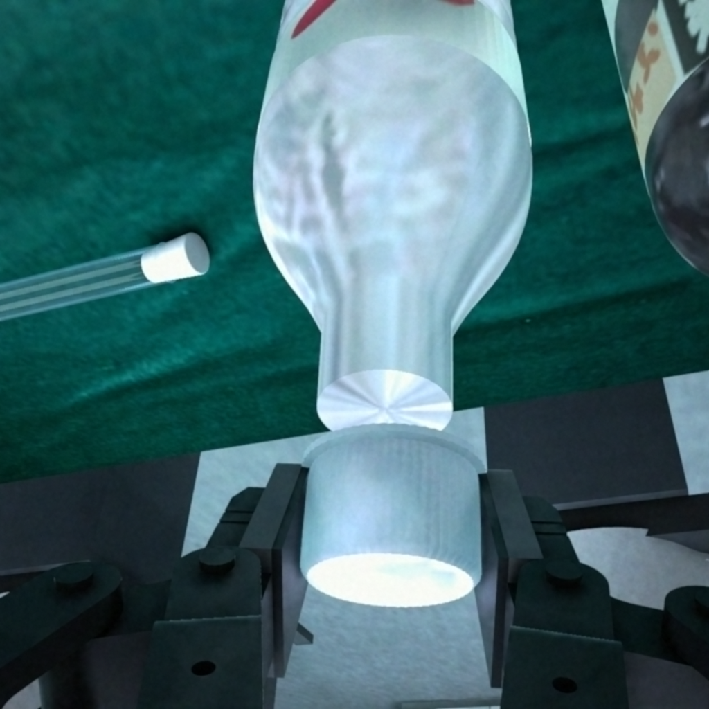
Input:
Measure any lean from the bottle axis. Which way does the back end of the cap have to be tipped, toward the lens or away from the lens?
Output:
Toward the lens
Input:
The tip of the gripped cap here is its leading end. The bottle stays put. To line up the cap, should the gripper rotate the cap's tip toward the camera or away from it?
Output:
Rotate the tip 4° away from the camera.
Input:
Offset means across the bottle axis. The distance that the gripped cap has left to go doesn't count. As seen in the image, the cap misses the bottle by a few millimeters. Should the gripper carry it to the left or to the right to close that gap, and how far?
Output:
To the left, 2.0 mm
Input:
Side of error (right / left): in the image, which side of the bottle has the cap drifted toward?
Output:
Right
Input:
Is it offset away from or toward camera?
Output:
Away
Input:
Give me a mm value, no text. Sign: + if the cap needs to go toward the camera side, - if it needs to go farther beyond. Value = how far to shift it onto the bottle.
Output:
4.3
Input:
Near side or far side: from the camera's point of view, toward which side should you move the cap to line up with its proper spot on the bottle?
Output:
Near side
